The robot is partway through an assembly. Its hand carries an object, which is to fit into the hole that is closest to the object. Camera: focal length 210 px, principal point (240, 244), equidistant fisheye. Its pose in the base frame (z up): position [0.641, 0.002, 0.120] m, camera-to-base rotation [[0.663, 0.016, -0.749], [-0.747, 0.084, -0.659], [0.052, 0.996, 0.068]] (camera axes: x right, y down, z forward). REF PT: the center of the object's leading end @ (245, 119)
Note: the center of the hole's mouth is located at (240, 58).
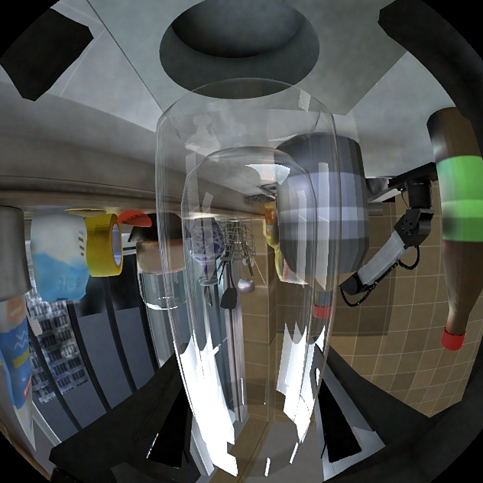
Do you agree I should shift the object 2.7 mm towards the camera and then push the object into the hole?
No. Swing the object's tail end 5° towards the camera, pivoting on its leading end. Then make that move, and slide it straight in.
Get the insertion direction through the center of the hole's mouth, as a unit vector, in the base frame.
[0.00, 0.00, -1.00]
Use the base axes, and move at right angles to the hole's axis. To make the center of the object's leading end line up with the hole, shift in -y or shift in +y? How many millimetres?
+y, 1.9 mm
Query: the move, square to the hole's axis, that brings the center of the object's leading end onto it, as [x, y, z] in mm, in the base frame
[1.9, 1.9, 0.0]
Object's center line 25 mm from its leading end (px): (248, 188)
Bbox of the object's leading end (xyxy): [166, 74, 323, 143]
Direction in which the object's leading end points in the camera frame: [-0.04, -0.99, -0.16]
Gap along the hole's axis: 29.7 mm
